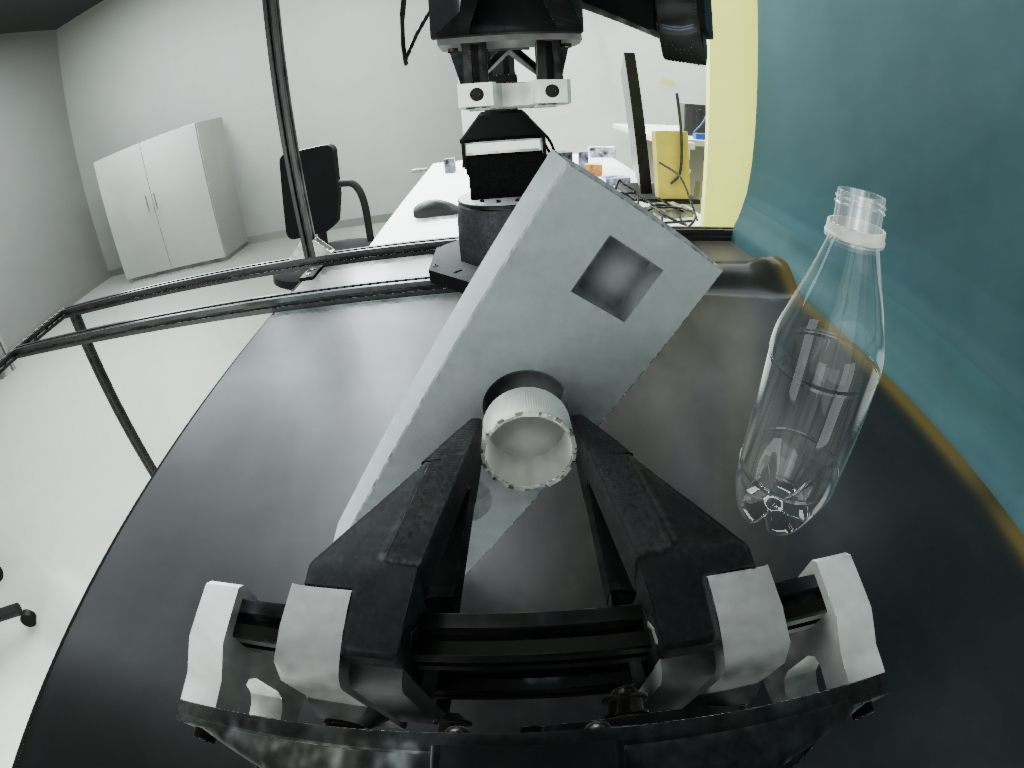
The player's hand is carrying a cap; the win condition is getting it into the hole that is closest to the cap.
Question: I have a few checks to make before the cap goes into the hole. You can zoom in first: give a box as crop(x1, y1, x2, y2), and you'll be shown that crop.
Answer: crop(420, 300, 600, 480)
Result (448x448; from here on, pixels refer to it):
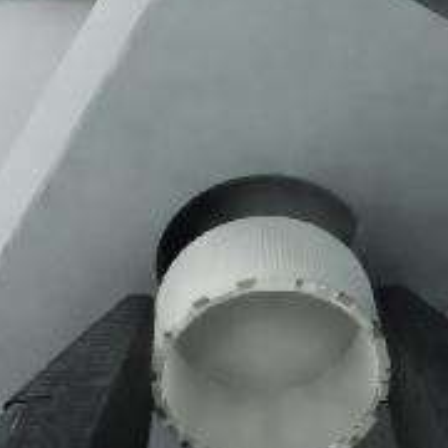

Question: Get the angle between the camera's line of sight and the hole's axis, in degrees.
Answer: 37

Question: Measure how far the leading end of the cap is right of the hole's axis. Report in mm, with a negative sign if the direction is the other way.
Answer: 0

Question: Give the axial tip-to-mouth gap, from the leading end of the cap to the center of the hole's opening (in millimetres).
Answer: 9

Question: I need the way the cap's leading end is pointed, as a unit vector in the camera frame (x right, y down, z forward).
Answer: [-0.03, -0.47, 0.88]

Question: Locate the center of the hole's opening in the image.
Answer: (262, 265)

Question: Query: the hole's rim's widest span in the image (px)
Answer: 214

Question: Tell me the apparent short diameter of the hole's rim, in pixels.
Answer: 171

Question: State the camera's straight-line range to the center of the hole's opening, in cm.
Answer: 17.6 cm

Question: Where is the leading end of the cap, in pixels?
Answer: (264, 305)

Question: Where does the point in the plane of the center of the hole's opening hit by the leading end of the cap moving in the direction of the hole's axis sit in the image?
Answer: (259, 266)

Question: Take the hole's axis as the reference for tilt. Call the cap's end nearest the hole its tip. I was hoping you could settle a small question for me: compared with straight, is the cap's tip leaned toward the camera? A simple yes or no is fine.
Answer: No

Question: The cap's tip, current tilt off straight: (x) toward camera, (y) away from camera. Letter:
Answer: y
